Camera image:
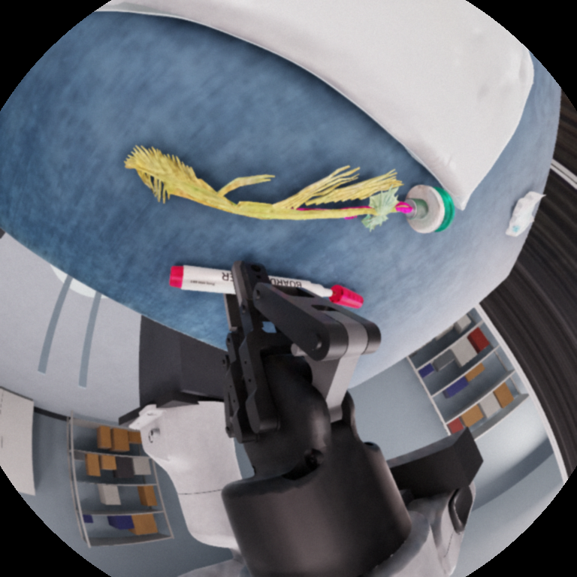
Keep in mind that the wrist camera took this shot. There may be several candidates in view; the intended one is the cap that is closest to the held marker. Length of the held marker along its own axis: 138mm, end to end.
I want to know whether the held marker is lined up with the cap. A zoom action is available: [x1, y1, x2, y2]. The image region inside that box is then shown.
[280, 230, 380, 330]
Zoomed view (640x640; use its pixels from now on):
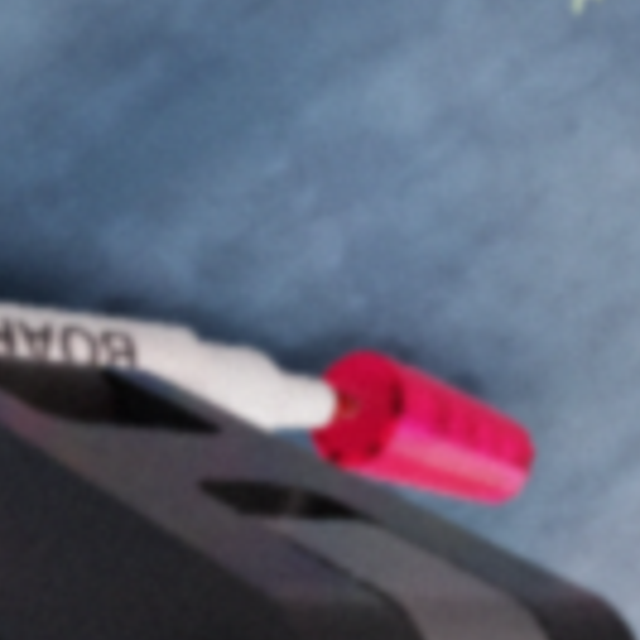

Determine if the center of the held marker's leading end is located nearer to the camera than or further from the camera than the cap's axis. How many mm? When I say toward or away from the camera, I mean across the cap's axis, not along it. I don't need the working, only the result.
nearer, 1 mm

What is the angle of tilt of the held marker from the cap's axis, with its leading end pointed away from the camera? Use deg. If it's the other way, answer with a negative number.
-7

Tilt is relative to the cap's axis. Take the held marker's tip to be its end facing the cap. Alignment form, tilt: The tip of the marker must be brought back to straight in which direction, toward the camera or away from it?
The tip must be brought back 7° away from the camera.

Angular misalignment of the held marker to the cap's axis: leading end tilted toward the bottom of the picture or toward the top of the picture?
up
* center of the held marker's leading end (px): (357,407)
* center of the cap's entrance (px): (354,409)
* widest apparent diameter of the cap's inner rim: 91 px
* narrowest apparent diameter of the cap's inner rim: 70 px
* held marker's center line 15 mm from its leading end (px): (275,399)
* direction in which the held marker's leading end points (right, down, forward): [0.85, 0.09, 0.51]
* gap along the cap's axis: 0 mm
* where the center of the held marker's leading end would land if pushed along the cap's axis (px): (358,408)
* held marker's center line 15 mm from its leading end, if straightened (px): (290,383)
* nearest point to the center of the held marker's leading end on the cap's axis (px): (353,408)
